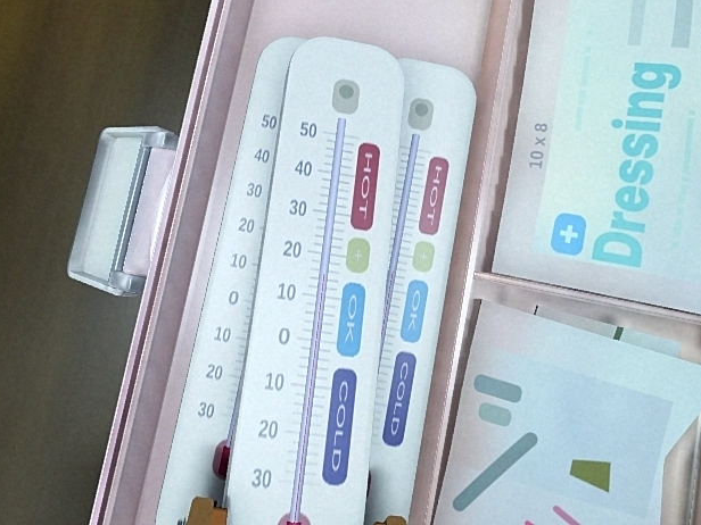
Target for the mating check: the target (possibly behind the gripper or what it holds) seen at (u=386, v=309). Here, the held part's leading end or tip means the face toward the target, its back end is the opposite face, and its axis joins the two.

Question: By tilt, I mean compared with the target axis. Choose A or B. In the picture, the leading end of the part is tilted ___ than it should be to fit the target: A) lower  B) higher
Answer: A
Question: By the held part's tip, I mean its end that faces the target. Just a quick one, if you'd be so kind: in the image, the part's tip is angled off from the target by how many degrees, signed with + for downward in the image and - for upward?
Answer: +5°
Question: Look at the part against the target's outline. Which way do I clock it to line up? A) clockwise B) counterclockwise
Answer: A
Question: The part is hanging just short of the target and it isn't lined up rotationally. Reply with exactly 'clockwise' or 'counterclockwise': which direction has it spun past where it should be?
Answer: counterclockwise
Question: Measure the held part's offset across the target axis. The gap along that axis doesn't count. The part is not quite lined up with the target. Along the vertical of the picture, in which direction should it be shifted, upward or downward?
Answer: Upward
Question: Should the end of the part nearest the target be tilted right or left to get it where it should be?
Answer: right
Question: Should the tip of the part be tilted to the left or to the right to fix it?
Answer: The tip should be tilted to the right.
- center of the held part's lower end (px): [312, 320]
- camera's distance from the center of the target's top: 15.3 cm
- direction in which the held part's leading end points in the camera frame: [-0.14, 0.20, 0.97]
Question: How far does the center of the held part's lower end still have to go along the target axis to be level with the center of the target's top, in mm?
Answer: Can't tell exactly from nearly end-on: about 11 to 28 mm. A look from the side would settle it.
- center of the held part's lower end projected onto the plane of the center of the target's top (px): [310, 315]
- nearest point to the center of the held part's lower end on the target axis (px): [396, 313]
